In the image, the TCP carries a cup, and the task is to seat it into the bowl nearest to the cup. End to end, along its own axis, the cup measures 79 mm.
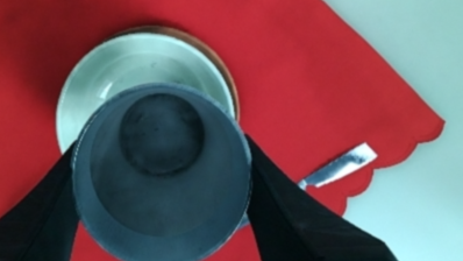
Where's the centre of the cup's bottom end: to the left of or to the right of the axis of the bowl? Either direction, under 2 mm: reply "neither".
right
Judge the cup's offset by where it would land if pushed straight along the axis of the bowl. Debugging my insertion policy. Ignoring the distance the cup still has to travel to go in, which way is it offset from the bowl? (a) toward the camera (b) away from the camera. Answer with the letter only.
b
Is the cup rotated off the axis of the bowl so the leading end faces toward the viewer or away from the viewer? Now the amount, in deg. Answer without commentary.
4° away
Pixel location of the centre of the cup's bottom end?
(161, 134)
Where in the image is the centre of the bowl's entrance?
(145, 123)
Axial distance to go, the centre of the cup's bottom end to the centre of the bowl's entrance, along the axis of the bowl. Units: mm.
Can't tell exactly from nearly end-on: about 0 to 18 mm. A look from the side would settle it.
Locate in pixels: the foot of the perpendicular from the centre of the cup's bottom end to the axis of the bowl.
(145, 124)
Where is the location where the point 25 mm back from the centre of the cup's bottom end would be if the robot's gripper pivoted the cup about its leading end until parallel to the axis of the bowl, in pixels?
(161, 146)
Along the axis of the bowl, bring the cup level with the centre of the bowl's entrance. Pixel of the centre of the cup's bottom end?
(161, 132)
